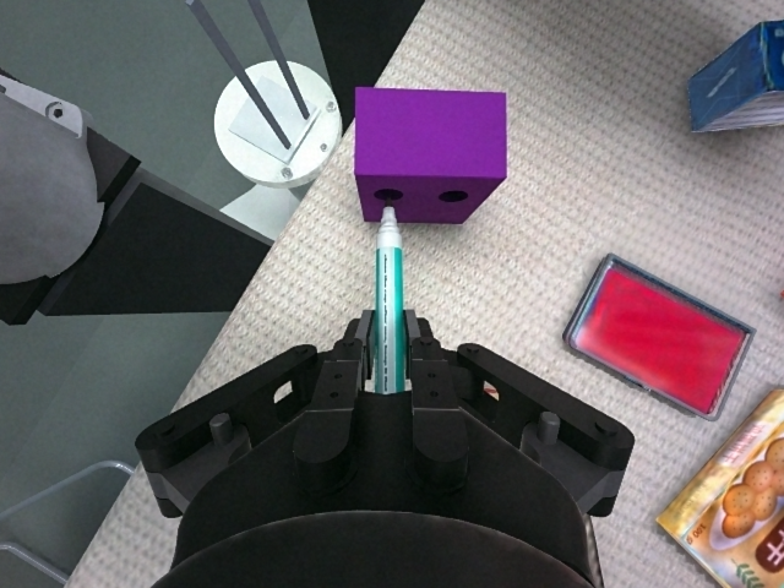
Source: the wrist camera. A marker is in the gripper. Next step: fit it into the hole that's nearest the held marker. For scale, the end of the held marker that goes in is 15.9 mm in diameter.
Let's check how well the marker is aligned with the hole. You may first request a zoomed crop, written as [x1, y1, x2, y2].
[320, 140, 460, 280]
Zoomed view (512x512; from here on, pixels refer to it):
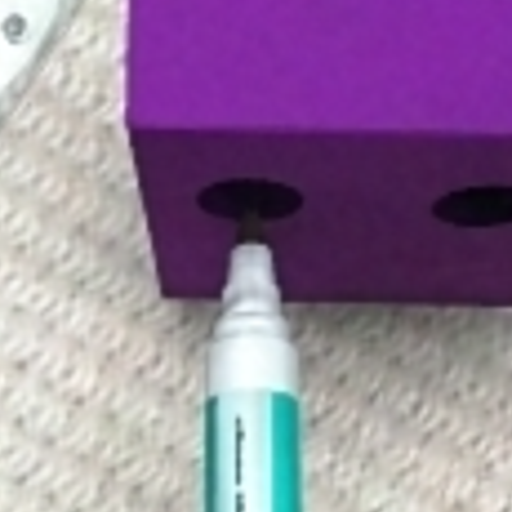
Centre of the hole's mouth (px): [250, 201]
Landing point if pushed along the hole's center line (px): [251, 205]
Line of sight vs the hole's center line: 68°
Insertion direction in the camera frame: [0.01, -1.00, 0.05]
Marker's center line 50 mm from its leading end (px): [252, 486]
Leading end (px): [251, 214]
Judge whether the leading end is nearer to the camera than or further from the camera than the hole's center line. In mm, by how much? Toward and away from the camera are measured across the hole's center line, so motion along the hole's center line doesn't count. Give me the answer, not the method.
Further, 1.7 mm
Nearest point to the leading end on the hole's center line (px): [250, 210]
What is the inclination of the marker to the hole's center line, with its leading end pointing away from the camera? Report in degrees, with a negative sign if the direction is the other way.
11
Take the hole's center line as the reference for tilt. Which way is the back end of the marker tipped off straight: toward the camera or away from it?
The back end is tipped toward the camera.
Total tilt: 11°
